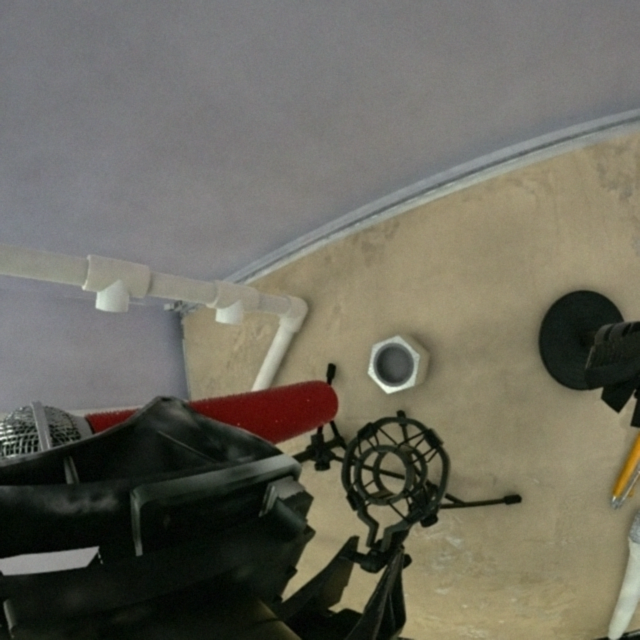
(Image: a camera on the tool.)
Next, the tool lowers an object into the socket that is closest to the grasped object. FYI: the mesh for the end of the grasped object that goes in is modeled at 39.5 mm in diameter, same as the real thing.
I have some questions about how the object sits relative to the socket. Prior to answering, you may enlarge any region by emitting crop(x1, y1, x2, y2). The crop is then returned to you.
crop(140, 240, 430, 530)
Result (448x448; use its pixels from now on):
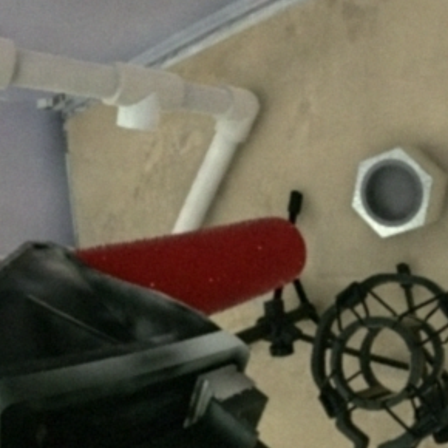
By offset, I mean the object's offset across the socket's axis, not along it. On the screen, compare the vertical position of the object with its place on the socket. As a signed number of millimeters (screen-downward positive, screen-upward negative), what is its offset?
+20.3 mm
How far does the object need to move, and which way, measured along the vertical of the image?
20.3 mm toward the top
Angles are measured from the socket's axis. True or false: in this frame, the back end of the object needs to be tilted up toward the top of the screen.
True
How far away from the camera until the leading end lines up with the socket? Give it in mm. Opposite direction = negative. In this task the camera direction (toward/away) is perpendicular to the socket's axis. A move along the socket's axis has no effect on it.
-13.8
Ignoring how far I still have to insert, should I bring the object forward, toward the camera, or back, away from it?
I should bring it forward.
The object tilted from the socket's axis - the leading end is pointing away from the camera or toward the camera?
Away
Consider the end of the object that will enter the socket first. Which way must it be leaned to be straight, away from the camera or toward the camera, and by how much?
Toward the camera, 3°
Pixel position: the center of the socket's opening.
(390,193)
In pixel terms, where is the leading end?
(277,250)
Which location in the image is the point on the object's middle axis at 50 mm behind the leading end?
(218,268)
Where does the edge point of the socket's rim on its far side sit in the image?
(365,199)
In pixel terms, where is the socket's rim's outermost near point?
(417,186)
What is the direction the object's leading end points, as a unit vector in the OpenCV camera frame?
[0.54, 0.05, 0.84]
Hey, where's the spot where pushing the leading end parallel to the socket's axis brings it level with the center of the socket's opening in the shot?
(380,222)
